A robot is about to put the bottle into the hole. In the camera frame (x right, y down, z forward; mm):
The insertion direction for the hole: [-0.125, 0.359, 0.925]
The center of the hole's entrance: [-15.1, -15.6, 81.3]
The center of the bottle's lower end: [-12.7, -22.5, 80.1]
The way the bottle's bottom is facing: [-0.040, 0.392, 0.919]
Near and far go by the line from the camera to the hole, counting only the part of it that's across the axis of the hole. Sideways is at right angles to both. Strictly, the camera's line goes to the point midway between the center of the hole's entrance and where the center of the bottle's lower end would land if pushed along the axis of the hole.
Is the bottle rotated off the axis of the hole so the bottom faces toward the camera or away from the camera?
toward
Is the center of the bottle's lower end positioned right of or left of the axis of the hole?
right
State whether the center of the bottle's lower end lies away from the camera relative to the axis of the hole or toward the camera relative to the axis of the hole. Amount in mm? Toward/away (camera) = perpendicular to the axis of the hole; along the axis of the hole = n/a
away, 5.7 mm
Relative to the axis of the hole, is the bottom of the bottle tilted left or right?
right
